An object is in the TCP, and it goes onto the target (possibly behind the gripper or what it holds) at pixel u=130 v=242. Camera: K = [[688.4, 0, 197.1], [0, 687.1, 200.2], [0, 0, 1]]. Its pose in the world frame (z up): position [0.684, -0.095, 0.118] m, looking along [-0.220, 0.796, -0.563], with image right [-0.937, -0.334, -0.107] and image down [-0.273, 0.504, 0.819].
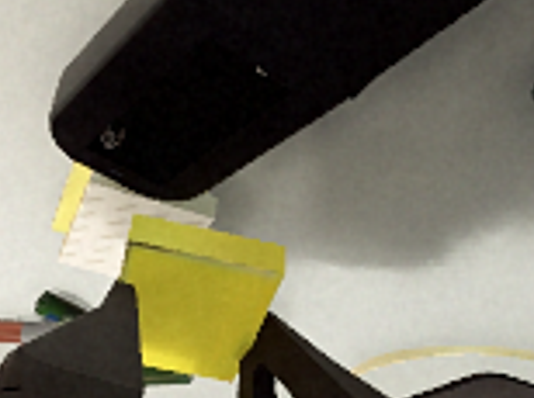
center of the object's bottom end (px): (189,291)
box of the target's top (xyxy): [58, 182, 214, 289]
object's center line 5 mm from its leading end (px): (187,307)
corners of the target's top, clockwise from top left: (90,182), (214,217), (161,289), (58,262)
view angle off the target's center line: 60°
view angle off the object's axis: 52°
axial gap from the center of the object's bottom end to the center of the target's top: 26.7 mm
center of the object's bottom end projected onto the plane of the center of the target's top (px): (200,204)
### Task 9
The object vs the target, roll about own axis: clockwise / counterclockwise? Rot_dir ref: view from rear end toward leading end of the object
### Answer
counterclockwise
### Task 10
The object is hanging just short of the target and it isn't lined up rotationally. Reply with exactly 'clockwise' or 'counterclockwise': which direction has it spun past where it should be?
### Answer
counterclockwise
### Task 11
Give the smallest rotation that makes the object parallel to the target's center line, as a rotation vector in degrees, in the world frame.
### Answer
[-11, -3, 0]
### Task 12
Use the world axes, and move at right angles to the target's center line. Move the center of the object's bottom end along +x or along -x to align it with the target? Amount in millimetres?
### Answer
12.2 mm +x
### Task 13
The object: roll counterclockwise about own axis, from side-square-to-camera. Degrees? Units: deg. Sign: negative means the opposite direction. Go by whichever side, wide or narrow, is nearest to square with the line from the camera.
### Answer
-7
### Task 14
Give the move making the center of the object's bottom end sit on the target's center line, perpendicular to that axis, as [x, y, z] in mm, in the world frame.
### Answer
[12.2, 29.5, 0.0]
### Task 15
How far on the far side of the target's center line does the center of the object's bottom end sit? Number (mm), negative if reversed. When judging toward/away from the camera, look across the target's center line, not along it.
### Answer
-26.2
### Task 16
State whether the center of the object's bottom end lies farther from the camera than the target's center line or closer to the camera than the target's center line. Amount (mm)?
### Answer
26.2 mm closer
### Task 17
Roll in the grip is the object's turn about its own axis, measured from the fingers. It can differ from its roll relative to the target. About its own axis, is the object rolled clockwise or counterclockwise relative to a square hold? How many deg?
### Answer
9° counterclockwise
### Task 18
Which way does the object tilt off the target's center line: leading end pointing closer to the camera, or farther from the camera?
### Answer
farther
